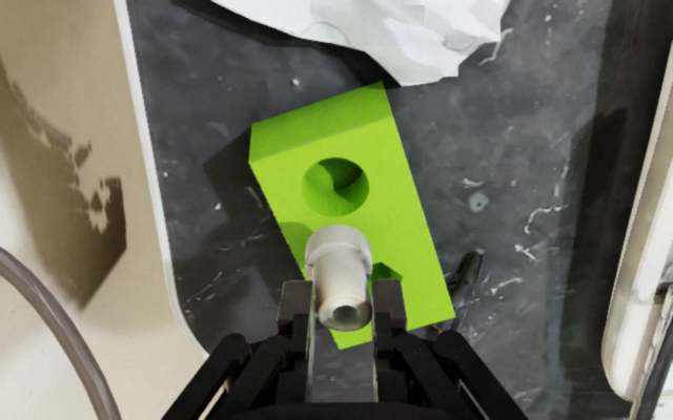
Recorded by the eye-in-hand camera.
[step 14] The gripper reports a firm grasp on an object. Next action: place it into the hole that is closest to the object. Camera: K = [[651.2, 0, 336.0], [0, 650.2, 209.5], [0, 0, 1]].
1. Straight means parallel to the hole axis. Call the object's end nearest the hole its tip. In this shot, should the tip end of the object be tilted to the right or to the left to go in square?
It should be tilted to the left.
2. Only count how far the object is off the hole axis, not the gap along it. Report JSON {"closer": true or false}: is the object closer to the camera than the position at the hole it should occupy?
{"closer": false}
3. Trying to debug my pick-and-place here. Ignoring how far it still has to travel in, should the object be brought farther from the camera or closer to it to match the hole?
Closer
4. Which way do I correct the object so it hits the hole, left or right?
right
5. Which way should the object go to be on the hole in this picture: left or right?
right
